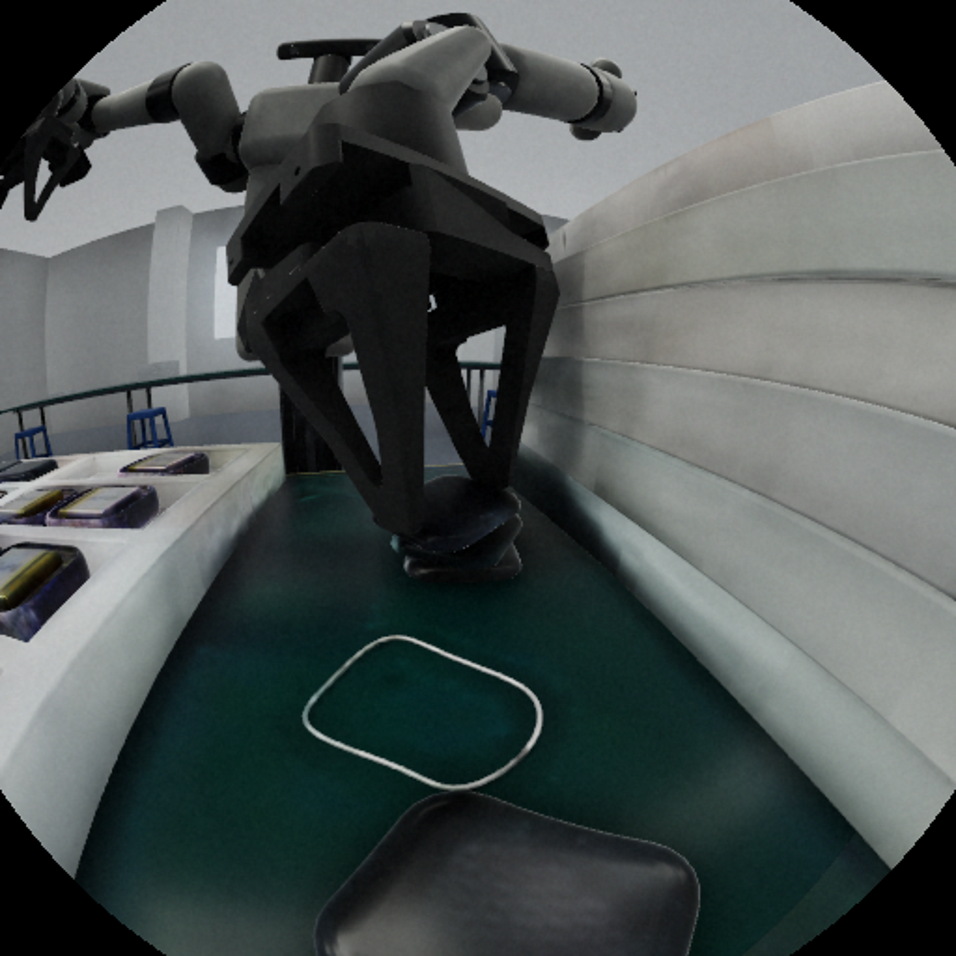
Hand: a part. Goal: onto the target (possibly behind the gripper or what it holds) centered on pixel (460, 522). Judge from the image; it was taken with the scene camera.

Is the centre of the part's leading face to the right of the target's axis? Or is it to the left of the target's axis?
Left
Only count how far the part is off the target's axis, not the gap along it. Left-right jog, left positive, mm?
-4.4 mm
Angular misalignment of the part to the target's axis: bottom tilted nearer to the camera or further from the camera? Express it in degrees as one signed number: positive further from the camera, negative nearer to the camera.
4
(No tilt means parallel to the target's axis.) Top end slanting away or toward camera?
toward
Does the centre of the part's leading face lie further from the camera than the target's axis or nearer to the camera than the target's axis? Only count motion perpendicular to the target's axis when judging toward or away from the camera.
Nearer
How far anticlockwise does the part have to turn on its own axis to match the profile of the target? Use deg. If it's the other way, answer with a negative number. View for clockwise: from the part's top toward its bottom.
15
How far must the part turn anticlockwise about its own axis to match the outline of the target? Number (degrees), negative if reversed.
15
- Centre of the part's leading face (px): [448, 510]
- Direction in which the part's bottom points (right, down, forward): [-0.04, 0.92, 0.38]
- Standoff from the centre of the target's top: 6.3 mm
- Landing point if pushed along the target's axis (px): [448, 527]
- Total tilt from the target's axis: 4°
